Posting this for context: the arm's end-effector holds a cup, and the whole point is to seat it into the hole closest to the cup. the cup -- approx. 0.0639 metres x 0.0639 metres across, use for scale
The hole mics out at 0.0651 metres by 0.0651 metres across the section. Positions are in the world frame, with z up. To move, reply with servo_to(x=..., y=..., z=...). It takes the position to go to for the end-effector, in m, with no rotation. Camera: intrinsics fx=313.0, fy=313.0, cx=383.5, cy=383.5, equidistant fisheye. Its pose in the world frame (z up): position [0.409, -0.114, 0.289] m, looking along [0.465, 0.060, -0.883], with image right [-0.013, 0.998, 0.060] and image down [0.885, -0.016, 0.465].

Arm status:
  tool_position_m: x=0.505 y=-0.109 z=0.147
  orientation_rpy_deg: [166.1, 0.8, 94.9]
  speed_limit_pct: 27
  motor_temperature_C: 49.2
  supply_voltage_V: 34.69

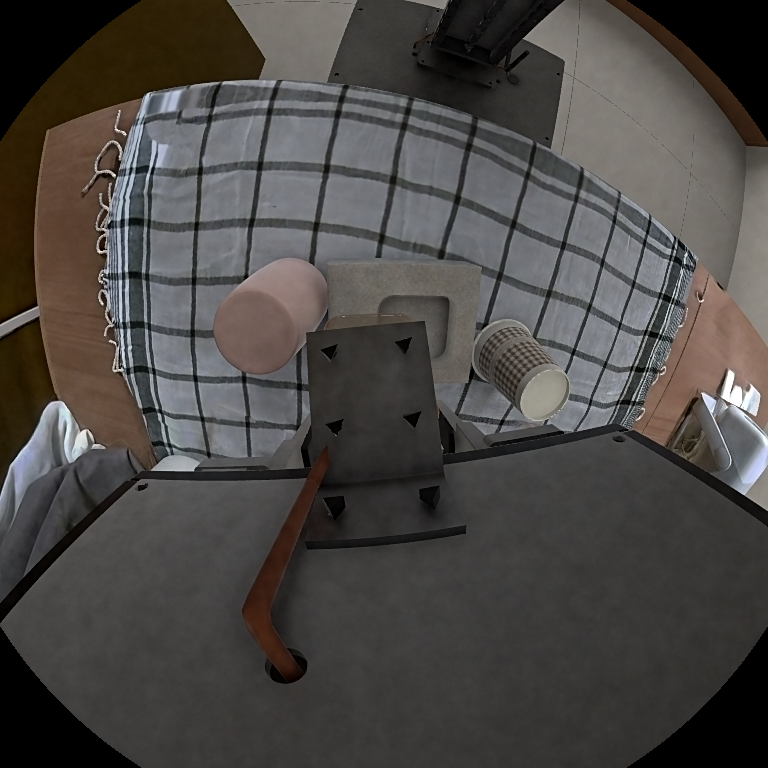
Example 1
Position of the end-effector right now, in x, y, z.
x=0.505 y=-0.109 z=0.147

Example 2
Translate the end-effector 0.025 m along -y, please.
servo_to(x=0.505, y=-0.134, z=0.147)

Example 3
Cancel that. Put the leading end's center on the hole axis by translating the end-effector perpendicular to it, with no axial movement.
servo_to(x=0.501, y=-0.070, z=0.147)
